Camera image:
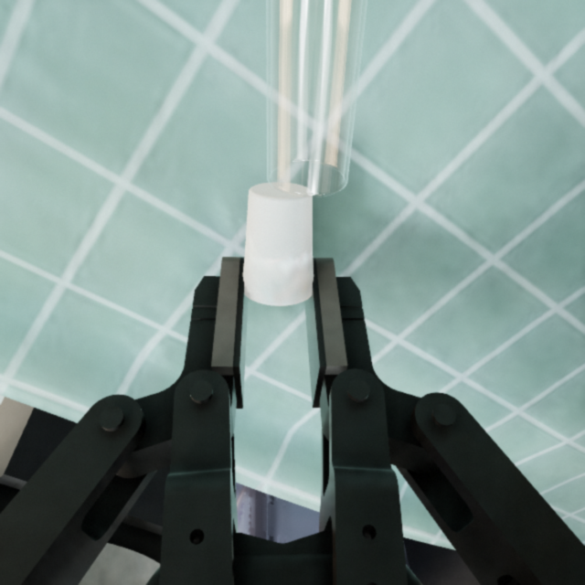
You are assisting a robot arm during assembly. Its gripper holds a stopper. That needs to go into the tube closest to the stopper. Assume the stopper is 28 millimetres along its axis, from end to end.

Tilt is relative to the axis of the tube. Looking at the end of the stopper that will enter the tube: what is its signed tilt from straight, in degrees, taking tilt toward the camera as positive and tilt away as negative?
-12°

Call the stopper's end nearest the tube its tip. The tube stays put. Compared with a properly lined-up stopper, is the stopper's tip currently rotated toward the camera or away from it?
The tip is rotated 12° away from the camera.

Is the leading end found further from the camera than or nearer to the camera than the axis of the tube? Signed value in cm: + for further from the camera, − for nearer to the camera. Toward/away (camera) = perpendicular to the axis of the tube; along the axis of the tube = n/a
-0.02

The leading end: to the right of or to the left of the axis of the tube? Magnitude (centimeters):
0.65 cm left

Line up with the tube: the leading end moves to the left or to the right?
Right
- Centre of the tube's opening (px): (307, 178)
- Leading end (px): (280, 189)
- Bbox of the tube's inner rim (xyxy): [270, 162, 344, 196]
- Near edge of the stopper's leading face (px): (279, 198)
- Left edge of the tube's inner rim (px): (270, 177)
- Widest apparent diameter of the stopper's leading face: 64 px
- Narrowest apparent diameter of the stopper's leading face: 17 px
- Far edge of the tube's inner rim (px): (307, 162)
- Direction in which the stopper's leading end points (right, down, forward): [0.04, -0.89, -0.45]
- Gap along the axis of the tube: 0.31 cm
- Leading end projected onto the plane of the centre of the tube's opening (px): (280, 177)
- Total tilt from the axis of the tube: 12°
